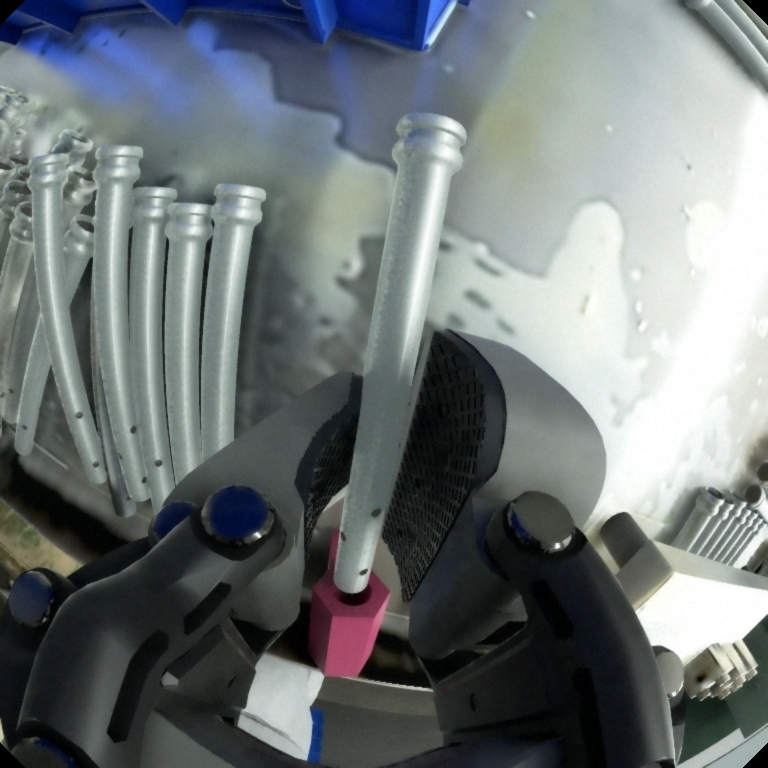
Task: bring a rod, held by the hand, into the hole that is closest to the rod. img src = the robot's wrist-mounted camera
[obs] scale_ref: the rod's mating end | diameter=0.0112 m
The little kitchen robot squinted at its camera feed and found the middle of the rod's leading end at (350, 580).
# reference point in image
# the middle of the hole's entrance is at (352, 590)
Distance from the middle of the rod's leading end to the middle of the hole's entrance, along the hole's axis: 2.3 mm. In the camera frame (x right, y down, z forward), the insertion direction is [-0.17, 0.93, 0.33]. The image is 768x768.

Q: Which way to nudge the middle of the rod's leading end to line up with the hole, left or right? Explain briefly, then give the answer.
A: Leading end at (350, 580), hole at (352, 590)
Gap along the axis ≈ 2.3 mm
Pushed straight in, it lands at (349, 585)
Its miss has a component of 3.2 px left
Scale that way ≈ 3.07 px/mm
Offset = 3.2 / 3.07 = 1.0 mm
Final answer: Right

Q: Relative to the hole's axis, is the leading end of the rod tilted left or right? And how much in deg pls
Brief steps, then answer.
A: Leading end at (350, 580)
50 mm back along its center line: (373, 454)
If it were straight, that would be at (373, 454)
The difference has a component of 0.2 px right
At about 4.04 px/mm, that's 0.2 / 4.04 = 0.0 mm
Its back end leans asin(0.0 / 50) = 0° that way
Final answer: 0 deg

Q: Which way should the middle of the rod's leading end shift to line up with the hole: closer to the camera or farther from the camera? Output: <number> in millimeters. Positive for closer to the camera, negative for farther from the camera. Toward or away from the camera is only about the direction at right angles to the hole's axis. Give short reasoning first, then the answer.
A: Leading end at (350, 580), hole at (352, 590)
Gap along the axis ≈ 2.3 mm
Pushed straight in, it lands at (349, 585)
Its miss has a component of 4.6 px farther from the camera
Scale that way ≈ 2.29 px/mm
Offset = 4.6 / 2.29 = 2.0 mm
Final answer: +2.0

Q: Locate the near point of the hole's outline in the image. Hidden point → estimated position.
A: (349, 605)

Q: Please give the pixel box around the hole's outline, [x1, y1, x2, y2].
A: [332, 575, 372, 605]

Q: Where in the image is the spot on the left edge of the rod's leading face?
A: (333, 577)

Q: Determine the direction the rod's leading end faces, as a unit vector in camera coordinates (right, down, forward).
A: [-0.17, 0.93, 0.34]
